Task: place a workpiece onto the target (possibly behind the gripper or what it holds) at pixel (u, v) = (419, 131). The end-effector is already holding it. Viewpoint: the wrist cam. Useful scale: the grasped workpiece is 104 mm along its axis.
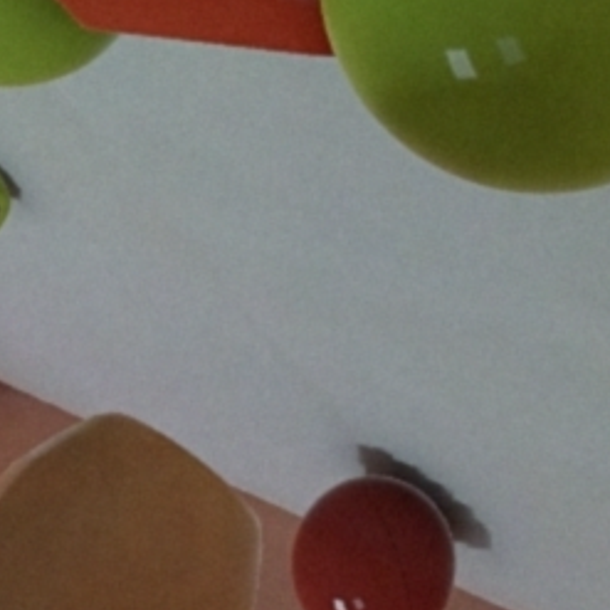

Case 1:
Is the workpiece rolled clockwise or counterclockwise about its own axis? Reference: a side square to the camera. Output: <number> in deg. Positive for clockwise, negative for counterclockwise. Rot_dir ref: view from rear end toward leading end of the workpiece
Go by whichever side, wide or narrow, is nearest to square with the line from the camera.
13
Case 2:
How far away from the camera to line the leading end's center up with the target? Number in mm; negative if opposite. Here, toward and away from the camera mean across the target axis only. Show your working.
Leading end at (400, 164), target at (419, 131)
Gap along the axis ≈ 2.3 mm
Pushed straight on, it lands at (417, 141)
Its miss has a component of 9.3 px away from the camera
Scale that way ≈ 5.67 px/mm
Offset = 9.3 / 5.67 = 1.6 mm
So: -1.6
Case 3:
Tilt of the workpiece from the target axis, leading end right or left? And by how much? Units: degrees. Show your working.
Leading end at (400, 164)
30 mm back along its center line: (151, 516)
If it were straight, that would be at (142, 511)
The difference has a component of 10.8 px right
At about 15.78 px/mm, that's 10.8 / 15.78 = 0.7 mm
Its rear end leans asin(0.7 / 30) = 1° that way, so its leading end points left
So: 1 deg left
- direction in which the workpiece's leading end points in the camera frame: [0.54, -0.69, 0.48]
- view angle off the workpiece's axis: 65 deg
